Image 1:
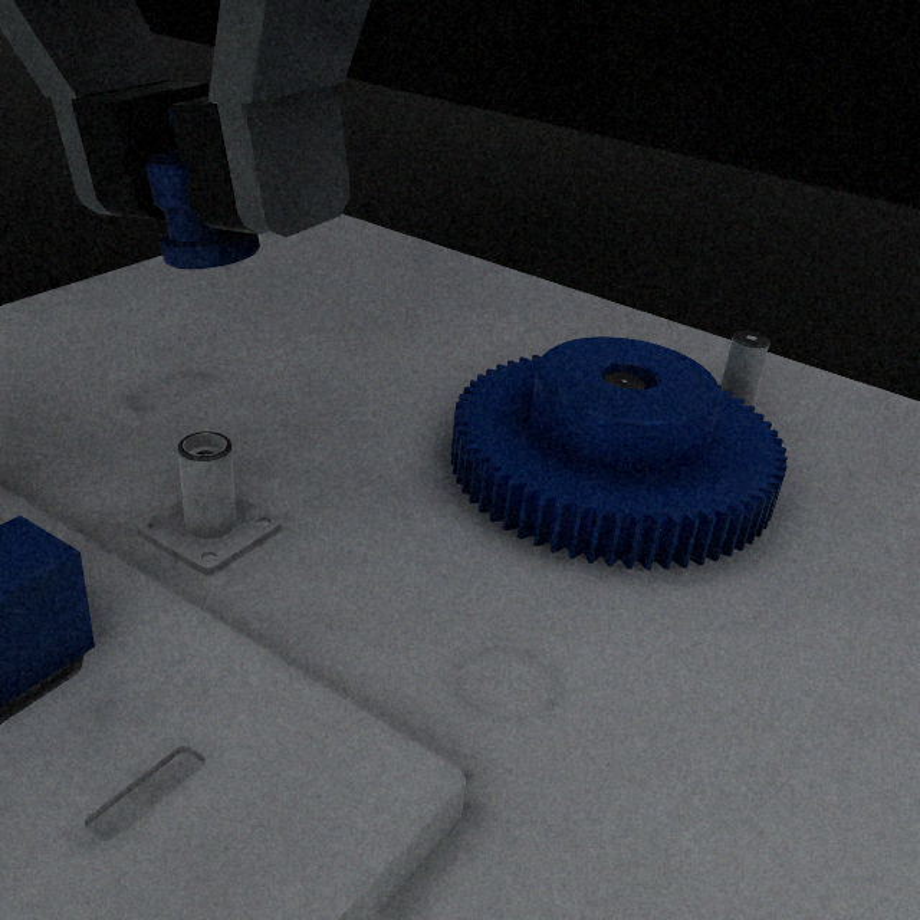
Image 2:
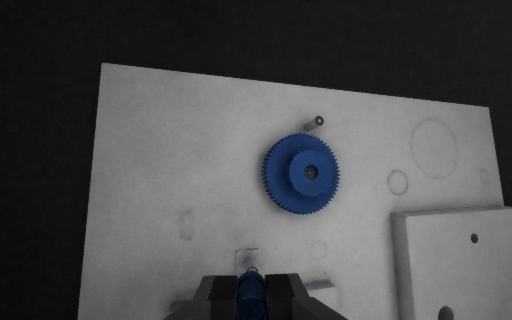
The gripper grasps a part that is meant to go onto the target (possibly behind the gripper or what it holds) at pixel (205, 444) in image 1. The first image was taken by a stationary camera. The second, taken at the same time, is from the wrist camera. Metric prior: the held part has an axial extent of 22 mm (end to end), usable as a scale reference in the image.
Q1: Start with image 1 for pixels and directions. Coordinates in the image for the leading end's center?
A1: (212, 255)
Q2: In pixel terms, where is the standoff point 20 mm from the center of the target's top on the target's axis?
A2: (197, 328)
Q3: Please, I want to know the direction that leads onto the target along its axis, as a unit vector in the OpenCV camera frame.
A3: [-0.08, 0.84, 0.53]
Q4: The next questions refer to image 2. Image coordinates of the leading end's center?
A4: (250, 286)
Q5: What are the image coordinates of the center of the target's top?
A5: (252, 274)
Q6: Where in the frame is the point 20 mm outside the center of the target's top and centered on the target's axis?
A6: (259, 295)
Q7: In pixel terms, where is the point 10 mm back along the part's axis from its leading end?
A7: (250, 302)
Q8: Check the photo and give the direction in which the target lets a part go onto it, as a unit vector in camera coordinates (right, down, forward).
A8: [-0.21, 0.11, 0.97]
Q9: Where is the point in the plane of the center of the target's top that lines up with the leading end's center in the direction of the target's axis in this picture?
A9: (242, 260)
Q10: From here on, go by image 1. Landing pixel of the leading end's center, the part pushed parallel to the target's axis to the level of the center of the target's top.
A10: (221, 410)
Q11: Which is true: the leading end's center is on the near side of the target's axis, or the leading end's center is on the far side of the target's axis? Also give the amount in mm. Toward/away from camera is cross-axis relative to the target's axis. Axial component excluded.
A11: 10.4 mm to the far side
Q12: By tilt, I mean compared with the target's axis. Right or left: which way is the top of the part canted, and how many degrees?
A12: Left, 9 degrees
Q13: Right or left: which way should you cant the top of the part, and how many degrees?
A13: Right, 9 degrees
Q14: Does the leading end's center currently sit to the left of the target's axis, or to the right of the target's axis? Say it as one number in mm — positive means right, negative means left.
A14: 2.9
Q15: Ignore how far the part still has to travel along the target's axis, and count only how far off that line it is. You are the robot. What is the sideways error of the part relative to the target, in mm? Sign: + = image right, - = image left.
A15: +2.9 mm
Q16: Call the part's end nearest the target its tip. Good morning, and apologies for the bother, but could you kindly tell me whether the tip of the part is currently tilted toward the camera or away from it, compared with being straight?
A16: Toward
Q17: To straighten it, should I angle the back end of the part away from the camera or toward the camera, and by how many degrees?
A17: Toward the camera, 6 degrees
